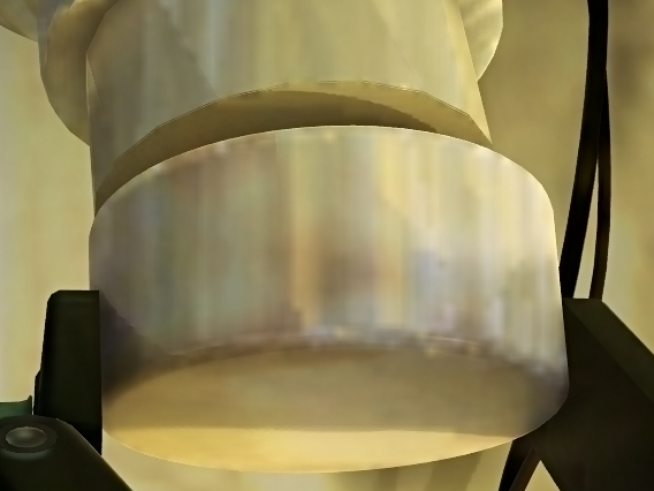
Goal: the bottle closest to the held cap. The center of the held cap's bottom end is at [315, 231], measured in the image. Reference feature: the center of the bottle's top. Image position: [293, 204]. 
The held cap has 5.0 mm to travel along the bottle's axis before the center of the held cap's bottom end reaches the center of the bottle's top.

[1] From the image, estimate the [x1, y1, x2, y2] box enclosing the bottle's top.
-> [95, 81, 492, 297]
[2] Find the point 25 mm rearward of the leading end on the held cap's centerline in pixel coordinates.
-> [325, 408]
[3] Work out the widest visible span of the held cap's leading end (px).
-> 459 px
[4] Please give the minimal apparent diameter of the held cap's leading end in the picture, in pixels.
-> 189 px
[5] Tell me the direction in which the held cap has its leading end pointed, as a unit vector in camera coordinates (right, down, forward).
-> [0.00, -0.93, 0.37]
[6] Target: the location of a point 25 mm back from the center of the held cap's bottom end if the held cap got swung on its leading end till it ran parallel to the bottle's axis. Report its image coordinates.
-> [343, 400]
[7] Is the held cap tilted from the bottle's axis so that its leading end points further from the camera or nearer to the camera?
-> nearer
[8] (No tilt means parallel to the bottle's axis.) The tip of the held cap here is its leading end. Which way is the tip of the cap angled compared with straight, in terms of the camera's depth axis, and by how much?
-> Toward the camera, 5°
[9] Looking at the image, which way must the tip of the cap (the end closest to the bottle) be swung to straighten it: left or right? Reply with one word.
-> left
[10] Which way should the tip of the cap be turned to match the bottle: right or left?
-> Left
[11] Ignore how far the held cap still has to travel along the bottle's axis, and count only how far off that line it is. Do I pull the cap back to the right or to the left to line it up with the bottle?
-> left
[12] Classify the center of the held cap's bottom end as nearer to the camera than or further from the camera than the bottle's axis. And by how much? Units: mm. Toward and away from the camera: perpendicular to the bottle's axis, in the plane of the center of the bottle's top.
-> 0 mm
